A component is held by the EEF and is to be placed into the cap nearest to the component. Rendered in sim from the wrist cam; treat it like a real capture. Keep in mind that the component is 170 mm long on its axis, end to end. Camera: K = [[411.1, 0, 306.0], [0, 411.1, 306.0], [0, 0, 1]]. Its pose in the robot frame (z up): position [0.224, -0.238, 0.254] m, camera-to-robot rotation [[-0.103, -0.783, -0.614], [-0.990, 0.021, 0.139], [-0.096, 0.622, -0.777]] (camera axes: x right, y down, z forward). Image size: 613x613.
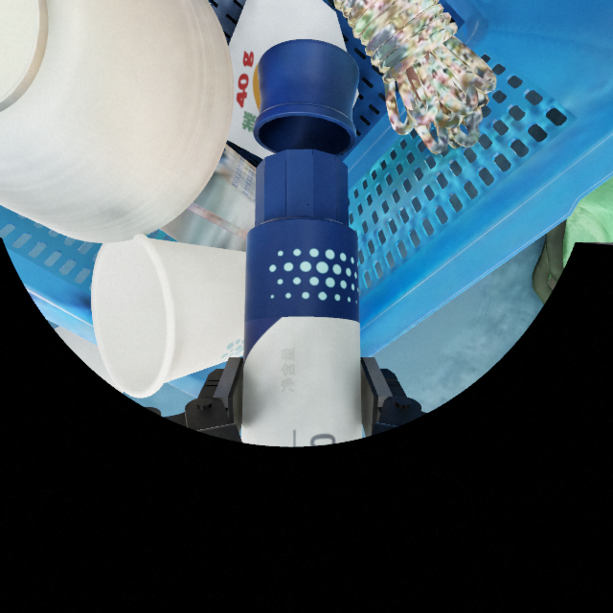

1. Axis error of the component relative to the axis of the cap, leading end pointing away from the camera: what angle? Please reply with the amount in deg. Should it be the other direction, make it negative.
+7
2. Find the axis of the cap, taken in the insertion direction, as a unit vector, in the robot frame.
[0.75, -0.07, -0.66]
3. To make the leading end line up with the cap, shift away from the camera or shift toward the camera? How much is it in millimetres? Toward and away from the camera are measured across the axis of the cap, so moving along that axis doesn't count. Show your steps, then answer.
Leading end at [302, 173], cap at [304, 139]
Gap along the axis ≈ 17.7 mm
Pushed straight in, it lands at [304, 134]
Its miss has a component of 4.5 px toward the camera
Scale that way ≈ 0.99 px/mm
Offset = 4.5 / 0.99 = 4.5 mm
Answer: away, 4.5 mm
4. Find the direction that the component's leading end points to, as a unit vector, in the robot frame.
[0.67, 0.00, -0.74]
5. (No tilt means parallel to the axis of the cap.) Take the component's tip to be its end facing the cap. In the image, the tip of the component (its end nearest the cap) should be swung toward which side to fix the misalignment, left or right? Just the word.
right
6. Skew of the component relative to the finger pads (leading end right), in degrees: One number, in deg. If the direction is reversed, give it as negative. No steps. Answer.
0
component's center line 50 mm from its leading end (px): [302, 280]
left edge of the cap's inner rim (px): [258, 135]
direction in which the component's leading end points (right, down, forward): [0.00, -0.99, 0.16]
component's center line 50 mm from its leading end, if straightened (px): [295, 282]
